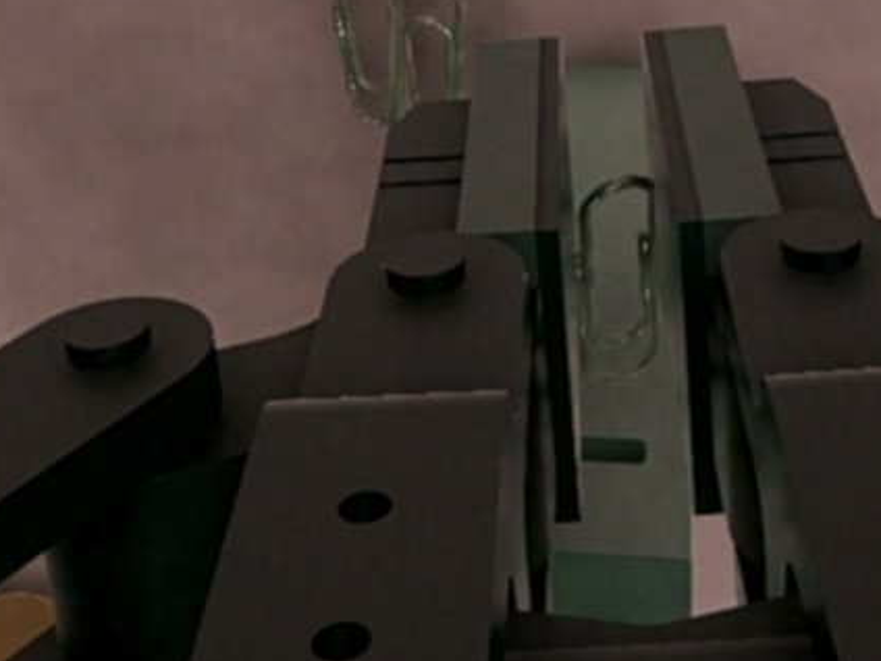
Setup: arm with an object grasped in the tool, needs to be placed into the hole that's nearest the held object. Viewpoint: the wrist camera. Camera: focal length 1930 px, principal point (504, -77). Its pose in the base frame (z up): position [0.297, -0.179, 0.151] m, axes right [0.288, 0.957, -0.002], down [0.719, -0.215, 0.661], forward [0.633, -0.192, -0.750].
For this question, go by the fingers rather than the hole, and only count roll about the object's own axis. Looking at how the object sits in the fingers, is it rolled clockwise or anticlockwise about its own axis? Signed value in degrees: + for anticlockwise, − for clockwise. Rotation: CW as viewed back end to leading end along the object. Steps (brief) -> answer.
Across its leading end, its midline runs from (591, 390) to (654, 368)
Square in the fingers, that would run from (588, 381) to (657, 377)
So it's rolled about 19° anticlockwise
So: +19
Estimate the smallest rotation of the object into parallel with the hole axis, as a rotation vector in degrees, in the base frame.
[-1, -3, -1]
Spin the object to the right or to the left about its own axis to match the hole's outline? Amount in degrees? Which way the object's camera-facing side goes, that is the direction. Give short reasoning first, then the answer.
Across its leading end, its midline runs from (591, 390) to (654, 368)
Matched to the hole, that would run from (588, 377) to (657, 380)
So it's rolled about 25° to the right
So: left, 25 degrees
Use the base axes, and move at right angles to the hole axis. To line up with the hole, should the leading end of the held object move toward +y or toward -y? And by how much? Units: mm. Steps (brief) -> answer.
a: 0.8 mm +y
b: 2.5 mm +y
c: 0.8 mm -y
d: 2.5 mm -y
Move to the right ≈ -2.6 mm, along [0.24, 0.97, 0.01]
Move further from the camera ≈ -0.3 mm, along [0.00, 0.01, -1.00]
y: -2.6 × 0.97 + -0.3 × 0.01 = -2.5 mm
So: d
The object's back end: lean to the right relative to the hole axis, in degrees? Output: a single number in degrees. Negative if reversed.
-1
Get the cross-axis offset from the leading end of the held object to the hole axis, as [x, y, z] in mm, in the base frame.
[-0.6, -2.6, 0.3]
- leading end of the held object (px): (622, 379)
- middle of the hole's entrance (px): (596, 449)
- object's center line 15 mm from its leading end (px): (617, 281)
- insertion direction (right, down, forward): [0.05, 0.75, 0.66]
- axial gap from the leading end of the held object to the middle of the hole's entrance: 10.4 mm
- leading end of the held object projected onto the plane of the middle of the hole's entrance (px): (624, 446)
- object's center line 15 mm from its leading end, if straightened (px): (620, 273)
